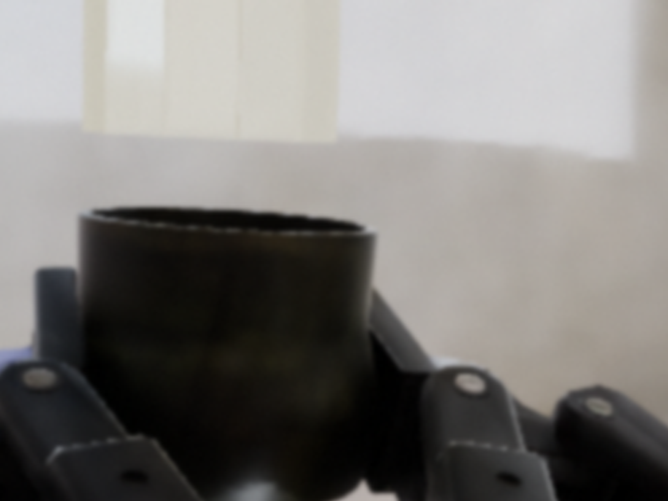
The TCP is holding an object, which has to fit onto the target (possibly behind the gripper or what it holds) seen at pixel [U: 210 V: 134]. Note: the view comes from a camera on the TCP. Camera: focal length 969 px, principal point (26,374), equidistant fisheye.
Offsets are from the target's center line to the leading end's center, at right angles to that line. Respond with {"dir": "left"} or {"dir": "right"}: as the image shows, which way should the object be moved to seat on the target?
{"dir": "left"}
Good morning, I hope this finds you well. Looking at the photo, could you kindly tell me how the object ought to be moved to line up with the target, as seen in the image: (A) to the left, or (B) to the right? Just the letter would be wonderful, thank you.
A
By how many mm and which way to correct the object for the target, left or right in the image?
3.3 mm left
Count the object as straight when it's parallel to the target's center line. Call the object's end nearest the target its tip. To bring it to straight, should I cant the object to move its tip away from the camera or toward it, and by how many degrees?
Tip toward the camera, 2°
